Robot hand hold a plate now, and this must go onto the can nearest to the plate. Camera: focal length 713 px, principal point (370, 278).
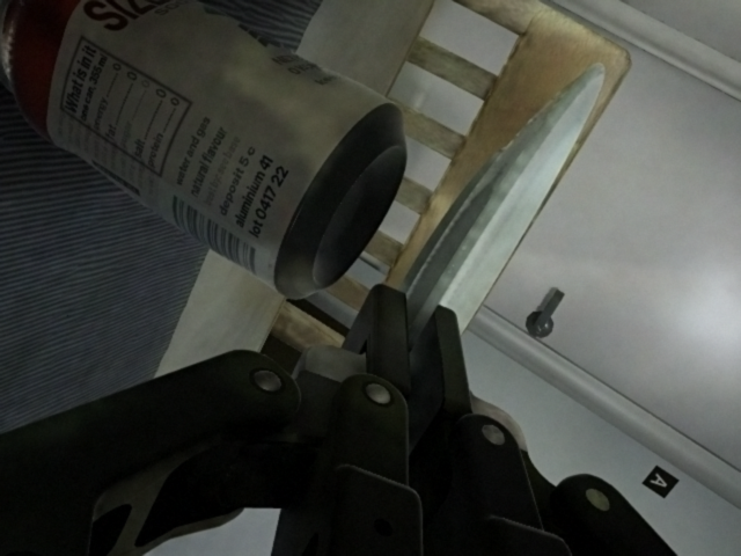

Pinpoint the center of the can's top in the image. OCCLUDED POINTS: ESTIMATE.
(358, 221)

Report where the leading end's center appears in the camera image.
(439, 260)

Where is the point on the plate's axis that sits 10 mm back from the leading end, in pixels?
(467, 278)

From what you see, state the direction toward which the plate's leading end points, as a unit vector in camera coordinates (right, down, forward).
[-0.82, -0.53, 0.20]

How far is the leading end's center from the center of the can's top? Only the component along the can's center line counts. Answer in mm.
26 mm

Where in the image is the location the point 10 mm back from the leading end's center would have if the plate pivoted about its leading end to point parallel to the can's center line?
(467, 278)

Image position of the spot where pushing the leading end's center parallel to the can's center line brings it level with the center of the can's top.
(369, 215)

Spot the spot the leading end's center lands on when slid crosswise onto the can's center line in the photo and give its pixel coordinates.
(429, 267)

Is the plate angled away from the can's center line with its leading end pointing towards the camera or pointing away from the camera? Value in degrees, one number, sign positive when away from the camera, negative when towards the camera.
0

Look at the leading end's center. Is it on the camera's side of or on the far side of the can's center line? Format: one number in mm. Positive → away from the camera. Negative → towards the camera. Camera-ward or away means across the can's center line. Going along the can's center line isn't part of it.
8

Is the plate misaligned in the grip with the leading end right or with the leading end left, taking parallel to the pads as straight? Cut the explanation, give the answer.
left
